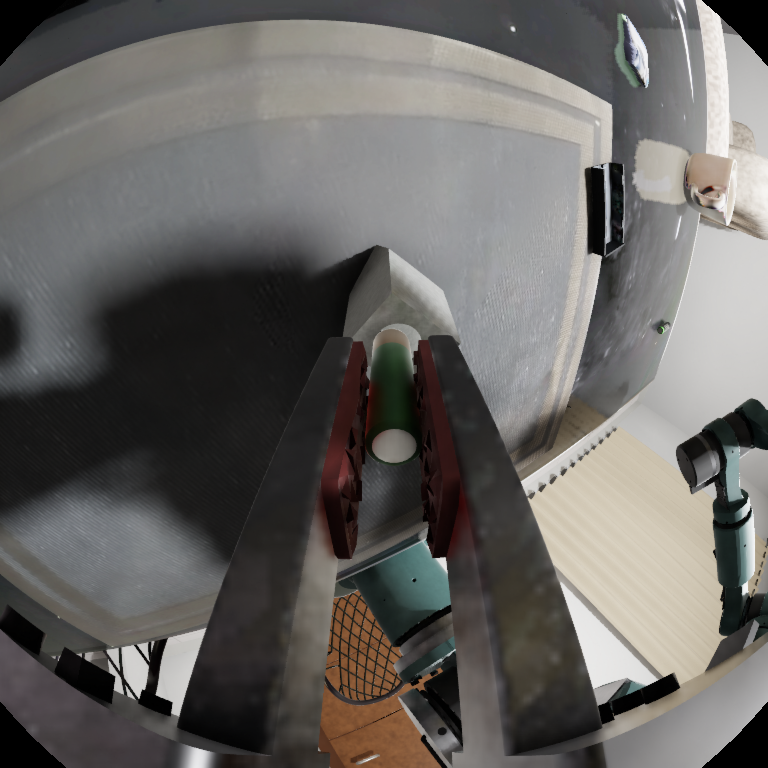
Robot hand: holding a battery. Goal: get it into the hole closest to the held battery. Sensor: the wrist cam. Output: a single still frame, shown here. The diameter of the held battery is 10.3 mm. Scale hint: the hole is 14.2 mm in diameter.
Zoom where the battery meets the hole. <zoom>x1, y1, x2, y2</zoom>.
<zoom>320, 210, 550, 440</zoom>
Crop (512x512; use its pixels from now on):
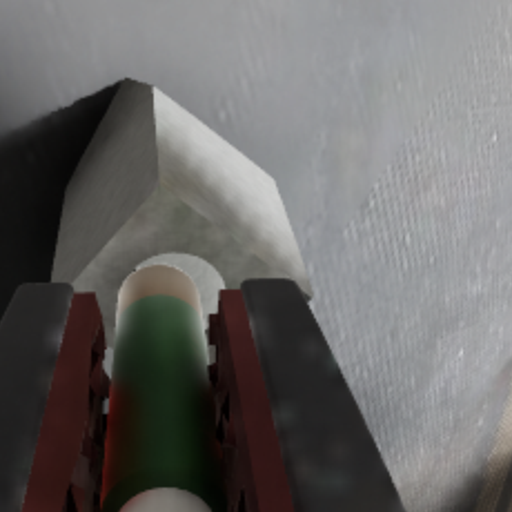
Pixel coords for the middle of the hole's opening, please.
(173, 297)
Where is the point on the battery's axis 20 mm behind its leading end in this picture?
(161, 373)
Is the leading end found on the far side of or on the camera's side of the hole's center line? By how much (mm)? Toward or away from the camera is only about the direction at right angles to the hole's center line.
3.8 mm to the camera's side
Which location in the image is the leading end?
(158, 296)
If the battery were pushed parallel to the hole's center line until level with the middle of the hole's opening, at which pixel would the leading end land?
(157, 275)
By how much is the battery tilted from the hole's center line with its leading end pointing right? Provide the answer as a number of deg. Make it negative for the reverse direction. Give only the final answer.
0
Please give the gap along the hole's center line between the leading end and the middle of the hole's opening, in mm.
5.2
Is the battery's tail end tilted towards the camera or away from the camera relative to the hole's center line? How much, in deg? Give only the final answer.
11° towards
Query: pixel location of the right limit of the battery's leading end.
(197, 294)
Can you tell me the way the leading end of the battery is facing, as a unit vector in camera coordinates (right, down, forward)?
[0.01, -0.50, 0.86]
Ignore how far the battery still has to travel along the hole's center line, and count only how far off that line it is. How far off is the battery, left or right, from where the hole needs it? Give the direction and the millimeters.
2.0 mm left
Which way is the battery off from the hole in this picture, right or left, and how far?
Left, 2.0 mm
